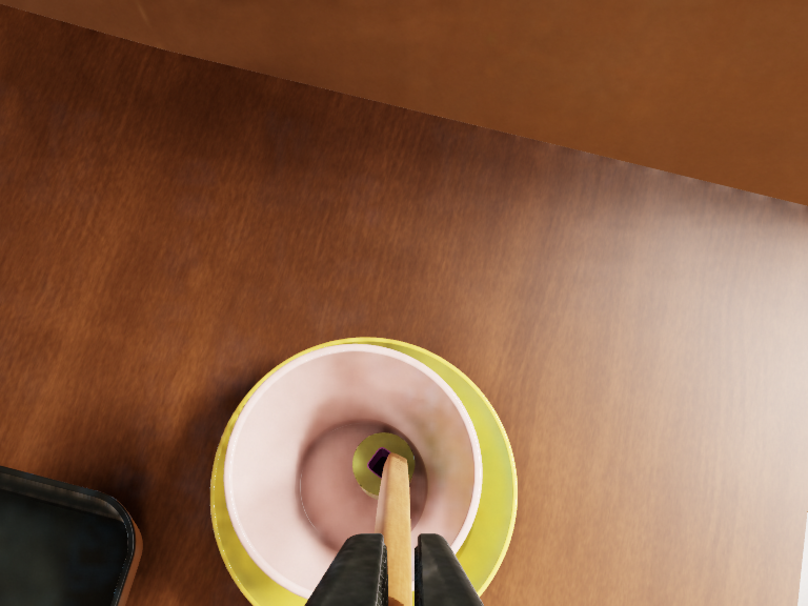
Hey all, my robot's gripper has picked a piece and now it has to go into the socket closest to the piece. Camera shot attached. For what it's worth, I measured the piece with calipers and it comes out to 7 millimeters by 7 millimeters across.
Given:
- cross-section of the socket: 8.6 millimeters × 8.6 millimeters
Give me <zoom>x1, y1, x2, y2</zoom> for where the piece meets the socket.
<zoom>340, 410, 450, 520</zoom>
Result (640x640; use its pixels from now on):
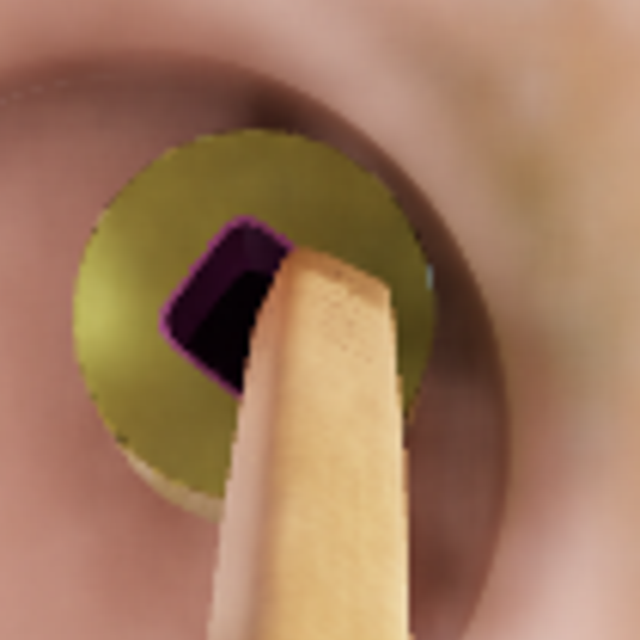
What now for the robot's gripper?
Swing the piece's back end 11° up in the image, pivoting on its leading end. Roll it 14° clockwise, as seen from its back end. Shift the piece 4.1 mm left. Then push it straight in.
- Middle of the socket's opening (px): [253, 312]
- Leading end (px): [321, 315]
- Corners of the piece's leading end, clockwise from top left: [291, 238], [397, 284], [351, 393], [245, 346]
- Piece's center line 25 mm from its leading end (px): [319, 363]
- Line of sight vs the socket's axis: 5°
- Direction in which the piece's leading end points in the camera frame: [-0.01, 0.09, 1.00]
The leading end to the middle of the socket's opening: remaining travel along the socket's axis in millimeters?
Can't tell exactly from nearly end-on: roughly 0 to 9 mm. A side view would help.
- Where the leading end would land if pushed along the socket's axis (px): [321, 317]
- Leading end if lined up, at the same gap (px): [253, 310]
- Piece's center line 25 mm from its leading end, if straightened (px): [321, 273]
